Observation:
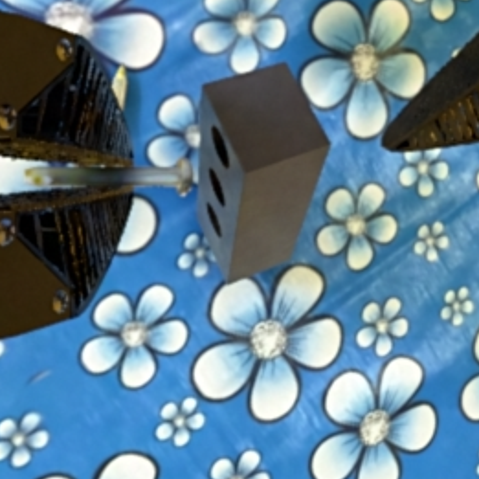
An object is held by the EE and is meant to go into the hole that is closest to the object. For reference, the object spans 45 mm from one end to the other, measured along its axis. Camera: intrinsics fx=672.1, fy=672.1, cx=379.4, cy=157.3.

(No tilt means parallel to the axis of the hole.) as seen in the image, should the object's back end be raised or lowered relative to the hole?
it should be lowered.
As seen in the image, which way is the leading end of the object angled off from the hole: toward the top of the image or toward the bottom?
bottom
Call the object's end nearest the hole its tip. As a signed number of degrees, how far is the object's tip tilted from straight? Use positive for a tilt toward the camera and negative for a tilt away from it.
-6.7°
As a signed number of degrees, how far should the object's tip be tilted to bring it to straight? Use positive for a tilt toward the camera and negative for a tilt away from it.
+6.7°
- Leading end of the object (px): (191, 176)
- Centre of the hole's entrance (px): (216, 187)
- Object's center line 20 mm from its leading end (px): (122, 176)
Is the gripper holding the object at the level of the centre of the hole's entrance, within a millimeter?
No
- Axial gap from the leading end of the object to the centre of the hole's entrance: 6.3 mm
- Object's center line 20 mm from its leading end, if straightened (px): (124, 198)
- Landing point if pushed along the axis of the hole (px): (210, 169)
